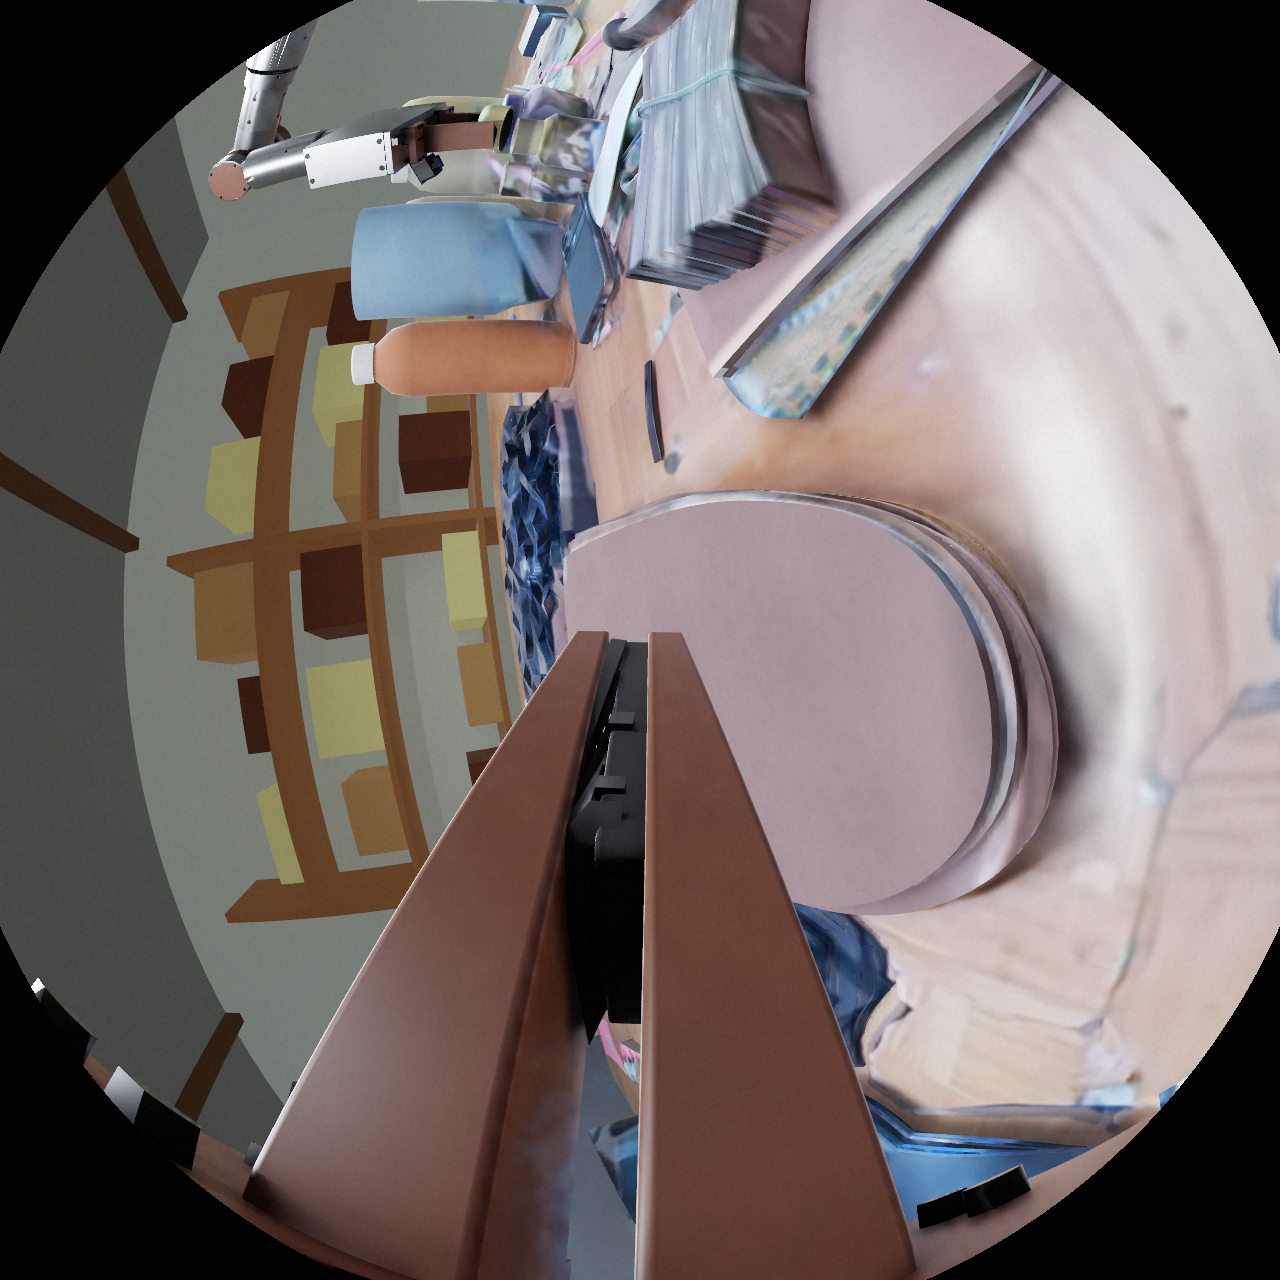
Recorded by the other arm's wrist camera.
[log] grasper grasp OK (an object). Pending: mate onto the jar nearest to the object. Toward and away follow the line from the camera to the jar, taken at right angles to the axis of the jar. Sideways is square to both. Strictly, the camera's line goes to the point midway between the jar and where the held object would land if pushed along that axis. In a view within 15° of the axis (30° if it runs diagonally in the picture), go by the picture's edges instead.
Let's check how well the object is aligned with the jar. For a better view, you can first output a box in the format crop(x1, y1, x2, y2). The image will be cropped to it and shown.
crop(450, 80, 550, 180)
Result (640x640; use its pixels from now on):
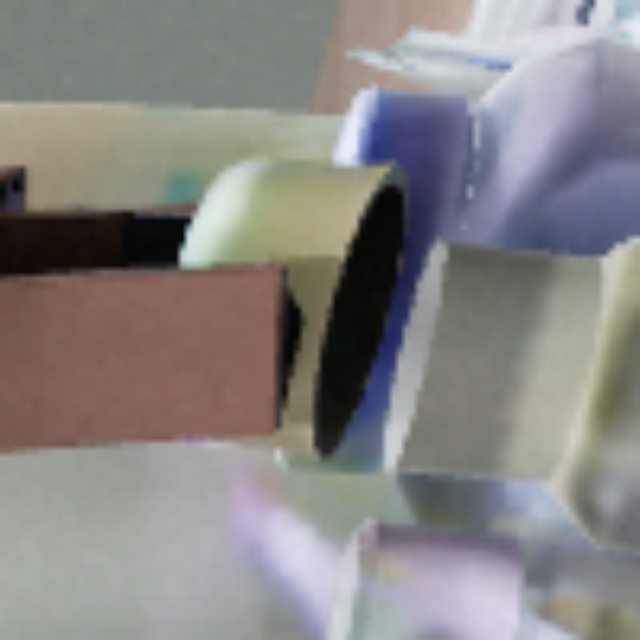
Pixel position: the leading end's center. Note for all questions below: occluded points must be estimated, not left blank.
(360, 312)
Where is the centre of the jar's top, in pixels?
(413, 355)
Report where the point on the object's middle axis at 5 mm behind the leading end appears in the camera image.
(326, 308)
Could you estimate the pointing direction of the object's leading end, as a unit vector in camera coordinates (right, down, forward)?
[0.96, 0.11, 0.27]
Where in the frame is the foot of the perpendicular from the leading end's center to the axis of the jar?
(360, 350)
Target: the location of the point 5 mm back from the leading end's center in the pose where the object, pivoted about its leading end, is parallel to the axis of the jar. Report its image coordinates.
(325, 309)
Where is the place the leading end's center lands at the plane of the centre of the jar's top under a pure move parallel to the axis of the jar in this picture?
(412, 316)
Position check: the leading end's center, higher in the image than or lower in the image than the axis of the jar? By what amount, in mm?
Higher, 6.3 mm
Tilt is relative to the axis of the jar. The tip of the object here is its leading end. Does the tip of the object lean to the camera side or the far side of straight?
It leans to the camera side, by 15°.
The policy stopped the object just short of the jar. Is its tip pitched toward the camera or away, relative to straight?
Its tip is pitched toward the camera.
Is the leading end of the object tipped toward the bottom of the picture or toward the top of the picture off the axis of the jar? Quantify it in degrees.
Down, 2°
